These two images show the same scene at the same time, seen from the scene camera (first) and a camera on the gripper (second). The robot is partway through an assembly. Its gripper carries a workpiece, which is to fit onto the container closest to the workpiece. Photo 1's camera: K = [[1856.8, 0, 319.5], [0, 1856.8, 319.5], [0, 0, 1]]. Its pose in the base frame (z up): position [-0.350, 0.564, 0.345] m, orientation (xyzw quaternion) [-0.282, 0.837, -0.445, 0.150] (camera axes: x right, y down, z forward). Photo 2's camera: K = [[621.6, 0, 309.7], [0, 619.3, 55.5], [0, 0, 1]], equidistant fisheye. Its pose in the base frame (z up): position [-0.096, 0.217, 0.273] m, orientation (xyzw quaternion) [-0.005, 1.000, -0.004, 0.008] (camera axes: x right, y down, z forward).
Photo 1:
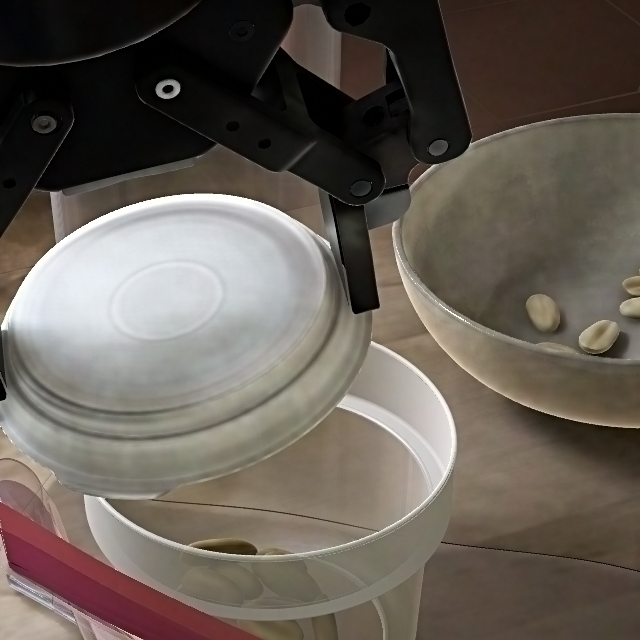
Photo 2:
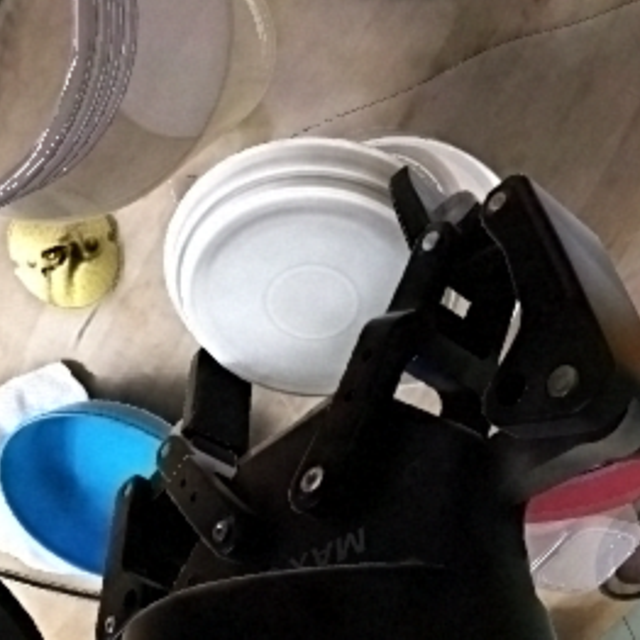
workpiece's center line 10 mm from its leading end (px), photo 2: [314, 298]
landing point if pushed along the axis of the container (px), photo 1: [179, 386]
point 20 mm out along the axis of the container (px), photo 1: [264, 362]
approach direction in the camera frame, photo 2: [0.02, 0.01, 1.00]
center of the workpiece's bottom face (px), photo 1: [177, 347]

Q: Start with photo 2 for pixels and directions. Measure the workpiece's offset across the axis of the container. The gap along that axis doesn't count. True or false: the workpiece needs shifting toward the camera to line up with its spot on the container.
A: False

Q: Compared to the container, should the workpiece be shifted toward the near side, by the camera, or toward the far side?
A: Toward the far side, 6 mm.

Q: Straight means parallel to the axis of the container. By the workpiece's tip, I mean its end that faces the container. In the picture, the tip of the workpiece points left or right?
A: right
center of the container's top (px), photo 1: [265, 429]

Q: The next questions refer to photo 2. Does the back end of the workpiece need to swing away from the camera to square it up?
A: No

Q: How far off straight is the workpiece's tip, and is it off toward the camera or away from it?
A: 12°, toward the camera
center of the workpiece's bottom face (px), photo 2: [315, 280]
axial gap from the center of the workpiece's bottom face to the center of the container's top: 12 mm

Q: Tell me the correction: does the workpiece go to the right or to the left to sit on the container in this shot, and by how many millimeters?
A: To the right, 28 millimeters

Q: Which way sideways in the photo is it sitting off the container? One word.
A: left
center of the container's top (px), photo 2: [399, 271]
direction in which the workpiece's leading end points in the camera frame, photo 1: [0.16, 0.72, 0.68]
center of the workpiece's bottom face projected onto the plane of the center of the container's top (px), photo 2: [315, 268]
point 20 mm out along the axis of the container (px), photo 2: [407, 292]
